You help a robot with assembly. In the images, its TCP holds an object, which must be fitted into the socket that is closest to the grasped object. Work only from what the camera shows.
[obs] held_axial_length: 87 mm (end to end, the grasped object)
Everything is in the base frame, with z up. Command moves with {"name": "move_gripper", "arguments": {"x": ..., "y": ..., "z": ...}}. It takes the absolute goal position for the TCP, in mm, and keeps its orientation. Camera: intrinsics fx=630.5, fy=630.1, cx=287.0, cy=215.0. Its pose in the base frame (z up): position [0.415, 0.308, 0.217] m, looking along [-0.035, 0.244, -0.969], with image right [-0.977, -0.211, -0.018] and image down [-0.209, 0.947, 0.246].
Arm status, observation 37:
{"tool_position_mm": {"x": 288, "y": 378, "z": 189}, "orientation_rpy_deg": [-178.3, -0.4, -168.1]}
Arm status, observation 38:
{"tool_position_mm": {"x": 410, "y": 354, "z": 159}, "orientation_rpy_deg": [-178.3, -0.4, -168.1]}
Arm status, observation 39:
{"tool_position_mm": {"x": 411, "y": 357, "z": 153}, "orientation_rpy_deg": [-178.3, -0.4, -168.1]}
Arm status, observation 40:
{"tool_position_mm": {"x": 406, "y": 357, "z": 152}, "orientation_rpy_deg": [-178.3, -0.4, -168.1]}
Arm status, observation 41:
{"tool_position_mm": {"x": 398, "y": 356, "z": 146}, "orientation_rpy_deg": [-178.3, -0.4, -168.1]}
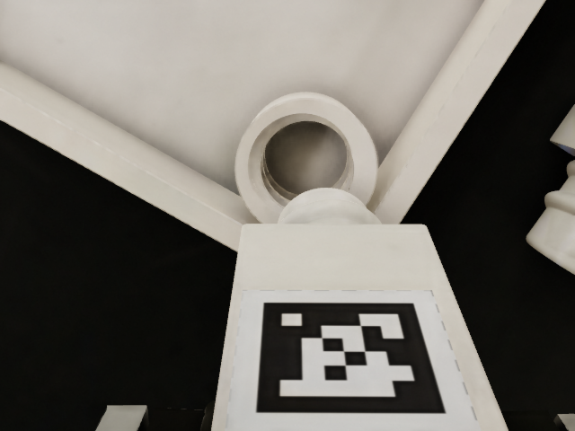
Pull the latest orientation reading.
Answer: [-178.3, -0.4, -168.1]
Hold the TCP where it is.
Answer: {"name": "move_gripper", "arguments": {"x": 398, "y": 356, "z": 146}}
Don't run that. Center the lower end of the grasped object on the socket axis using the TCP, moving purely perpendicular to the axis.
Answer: {"name": "move_gripper", "arguments": {"x": 405, "y": 346, "z": 146}}
